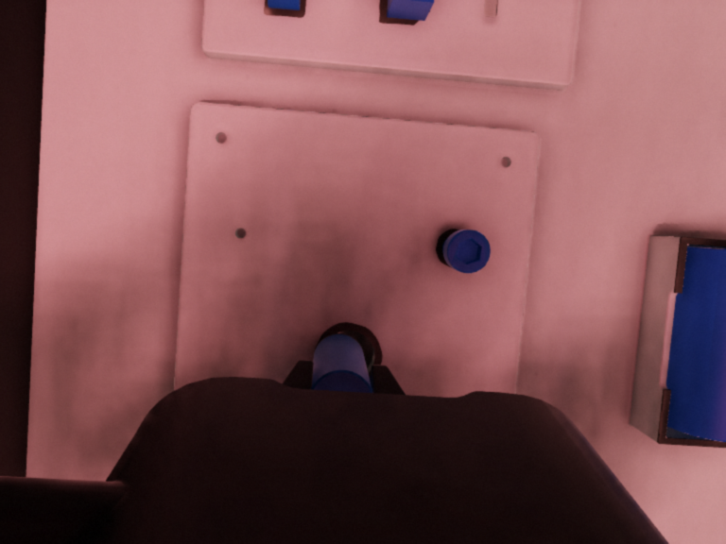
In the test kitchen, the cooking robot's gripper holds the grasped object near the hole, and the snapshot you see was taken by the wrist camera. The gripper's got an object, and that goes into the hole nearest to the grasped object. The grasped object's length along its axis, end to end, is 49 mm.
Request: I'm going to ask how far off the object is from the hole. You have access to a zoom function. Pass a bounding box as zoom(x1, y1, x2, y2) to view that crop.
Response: zoom(250, 290, 400, 440)
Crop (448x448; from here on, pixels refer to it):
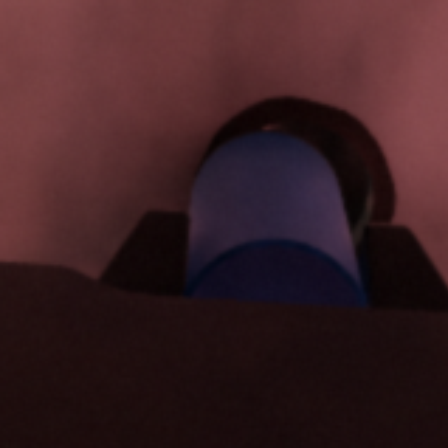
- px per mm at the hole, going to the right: 9.2
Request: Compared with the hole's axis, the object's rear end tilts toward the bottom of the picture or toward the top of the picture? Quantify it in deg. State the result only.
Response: 0.8° down
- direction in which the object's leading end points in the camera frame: [-0.05, -0.09, 1.00]
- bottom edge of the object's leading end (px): (266, 275)
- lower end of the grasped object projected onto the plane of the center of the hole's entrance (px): (265, 199)
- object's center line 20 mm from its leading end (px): (268, 247)
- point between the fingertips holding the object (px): (257, 258)
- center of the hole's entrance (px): (294, 199)
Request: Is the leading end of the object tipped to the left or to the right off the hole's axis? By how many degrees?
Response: 0.3° right
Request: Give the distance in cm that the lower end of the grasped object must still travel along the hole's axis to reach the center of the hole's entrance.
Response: Unclear from nearly end-on: about 0.00 to 1.00 cm. A side view would help.
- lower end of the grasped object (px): (265, 201)
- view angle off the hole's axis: 11.8°
